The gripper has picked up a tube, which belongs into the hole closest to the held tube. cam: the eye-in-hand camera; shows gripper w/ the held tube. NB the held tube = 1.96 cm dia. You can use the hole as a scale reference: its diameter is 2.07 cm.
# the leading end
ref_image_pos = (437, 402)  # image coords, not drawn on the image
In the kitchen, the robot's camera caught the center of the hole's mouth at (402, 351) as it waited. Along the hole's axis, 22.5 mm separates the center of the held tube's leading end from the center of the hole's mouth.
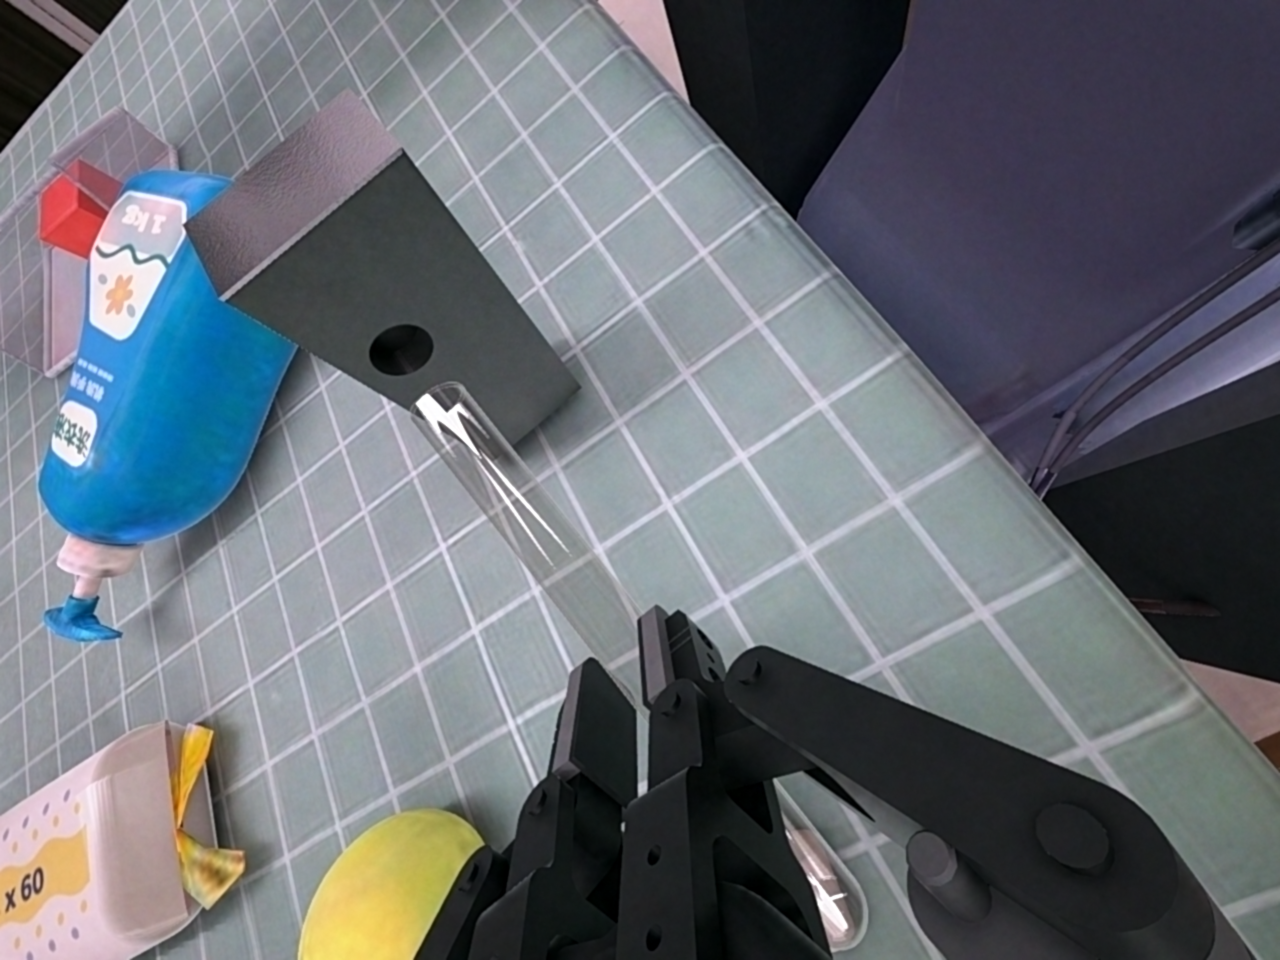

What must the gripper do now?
Swing the tube's rear end 4° to the left and 14° toward the viewer, pivoting on its leading end. Shift the tube 3.5 mm toward the viewer. Then slide it straight in.
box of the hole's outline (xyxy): [368, 324, 433, 375]
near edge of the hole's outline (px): (387, 328)
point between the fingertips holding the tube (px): (637, 672)
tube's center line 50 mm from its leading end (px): (532, 523)
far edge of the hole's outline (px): (416, 371)
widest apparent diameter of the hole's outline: 66 px
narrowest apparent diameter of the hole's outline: 50 px
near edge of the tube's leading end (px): (428, 389)
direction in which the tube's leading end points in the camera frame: [-0.63, -0.77, 0.10]
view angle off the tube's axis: 63°
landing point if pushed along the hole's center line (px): (407, 358)
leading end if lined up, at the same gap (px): (432, 395)
